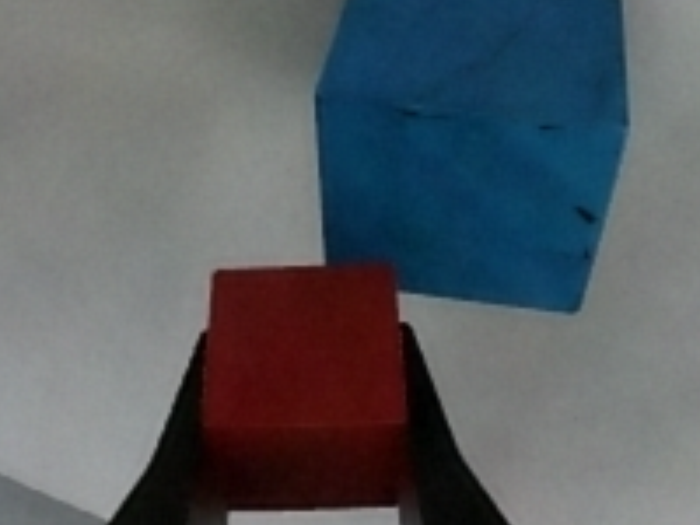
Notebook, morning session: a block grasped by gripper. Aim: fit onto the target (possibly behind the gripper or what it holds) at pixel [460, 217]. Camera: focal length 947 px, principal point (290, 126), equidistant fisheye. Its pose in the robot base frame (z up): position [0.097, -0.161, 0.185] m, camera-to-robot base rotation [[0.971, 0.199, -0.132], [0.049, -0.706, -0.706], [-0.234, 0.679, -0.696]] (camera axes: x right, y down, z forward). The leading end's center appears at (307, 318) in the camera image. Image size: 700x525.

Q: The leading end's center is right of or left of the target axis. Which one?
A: left

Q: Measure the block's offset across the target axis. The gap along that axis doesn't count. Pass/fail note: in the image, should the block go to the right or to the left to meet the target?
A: To the right

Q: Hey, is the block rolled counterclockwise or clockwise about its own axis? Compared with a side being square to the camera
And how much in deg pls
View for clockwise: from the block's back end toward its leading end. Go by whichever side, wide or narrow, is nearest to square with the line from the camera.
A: counterclockwise, 2°

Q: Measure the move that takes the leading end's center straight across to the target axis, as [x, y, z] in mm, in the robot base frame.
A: [21.7, 10.9, 0.0]

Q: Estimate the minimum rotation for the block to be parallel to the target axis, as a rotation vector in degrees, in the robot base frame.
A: [2, -14, 0]

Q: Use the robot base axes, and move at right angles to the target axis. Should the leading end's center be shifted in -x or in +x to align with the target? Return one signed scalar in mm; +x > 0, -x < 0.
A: +21.7

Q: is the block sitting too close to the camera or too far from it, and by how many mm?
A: too far from the camera, 11.0 mm

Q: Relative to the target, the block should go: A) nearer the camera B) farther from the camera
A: A

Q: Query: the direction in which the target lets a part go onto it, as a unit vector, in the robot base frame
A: [0.00, 0.00, -1.00]

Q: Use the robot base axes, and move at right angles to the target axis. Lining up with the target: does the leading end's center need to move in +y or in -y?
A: +y

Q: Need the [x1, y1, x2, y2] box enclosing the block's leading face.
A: [211, 259, 394, 368]

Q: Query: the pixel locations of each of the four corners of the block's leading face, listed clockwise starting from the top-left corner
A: (211, 266), (394, 259), (390, 362), (231, 368)

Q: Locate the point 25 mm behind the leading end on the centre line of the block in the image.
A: (309, 451)

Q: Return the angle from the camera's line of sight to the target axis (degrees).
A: 49°

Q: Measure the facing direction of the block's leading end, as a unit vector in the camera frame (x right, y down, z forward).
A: [0.00, -0.68, 0.73]

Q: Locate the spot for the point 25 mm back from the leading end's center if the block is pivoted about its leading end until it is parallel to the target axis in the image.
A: (270, 449)

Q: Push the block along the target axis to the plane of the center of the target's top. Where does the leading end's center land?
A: (331, 231)

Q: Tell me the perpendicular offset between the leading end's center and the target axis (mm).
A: 24.3 mm
